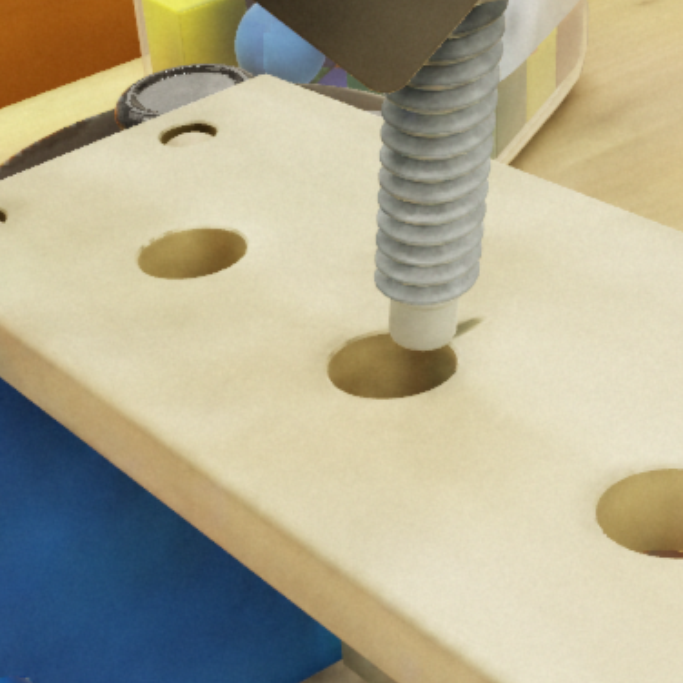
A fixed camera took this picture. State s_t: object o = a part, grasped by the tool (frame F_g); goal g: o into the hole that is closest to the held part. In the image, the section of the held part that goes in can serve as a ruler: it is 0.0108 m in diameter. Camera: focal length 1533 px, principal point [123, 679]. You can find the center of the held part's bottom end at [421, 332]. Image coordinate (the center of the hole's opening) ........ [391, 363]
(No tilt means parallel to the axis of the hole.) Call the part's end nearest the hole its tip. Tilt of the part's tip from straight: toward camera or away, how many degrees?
Away, 8°
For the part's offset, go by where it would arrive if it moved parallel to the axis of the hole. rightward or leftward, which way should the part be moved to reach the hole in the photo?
leftward
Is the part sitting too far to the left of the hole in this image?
No
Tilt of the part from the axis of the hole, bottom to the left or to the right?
Left
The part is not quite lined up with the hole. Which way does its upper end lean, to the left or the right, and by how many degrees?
To the right, 5°
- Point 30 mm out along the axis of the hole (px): [378, 97]
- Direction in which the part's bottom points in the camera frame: [0.09, 0.64, 0.76]
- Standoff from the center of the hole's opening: 3.4 mm
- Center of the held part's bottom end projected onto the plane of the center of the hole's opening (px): [422, 359]
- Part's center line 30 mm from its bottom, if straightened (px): [412, 58]
